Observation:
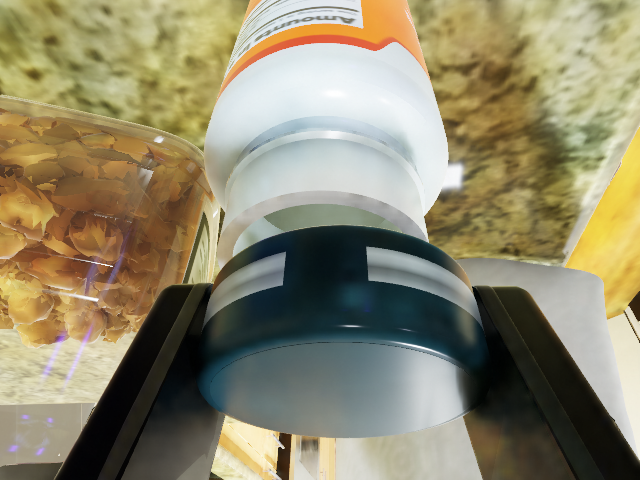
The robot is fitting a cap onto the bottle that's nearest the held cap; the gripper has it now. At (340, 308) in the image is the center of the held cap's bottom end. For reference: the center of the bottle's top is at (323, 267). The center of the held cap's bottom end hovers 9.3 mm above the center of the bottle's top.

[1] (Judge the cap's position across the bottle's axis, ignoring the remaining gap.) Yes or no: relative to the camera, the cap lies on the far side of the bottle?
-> No
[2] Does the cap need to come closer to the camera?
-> No.
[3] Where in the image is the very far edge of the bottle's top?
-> (324, 319)
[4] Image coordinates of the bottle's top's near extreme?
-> (321, 189)
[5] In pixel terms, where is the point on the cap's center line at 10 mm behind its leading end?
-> (340, 371)
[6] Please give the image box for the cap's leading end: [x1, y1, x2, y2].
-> [212, 222, 471, 361]
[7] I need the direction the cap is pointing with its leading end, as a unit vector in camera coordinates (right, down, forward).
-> [0.02, -0.76, 0.65]
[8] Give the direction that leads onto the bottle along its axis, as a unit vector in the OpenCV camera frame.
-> [0.02, -0.77, 0.64]
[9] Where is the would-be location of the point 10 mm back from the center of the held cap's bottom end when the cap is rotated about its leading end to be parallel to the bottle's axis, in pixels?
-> (340, 371)
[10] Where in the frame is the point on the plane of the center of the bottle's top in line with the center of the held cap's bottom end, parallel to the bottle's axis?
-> (339, 260)
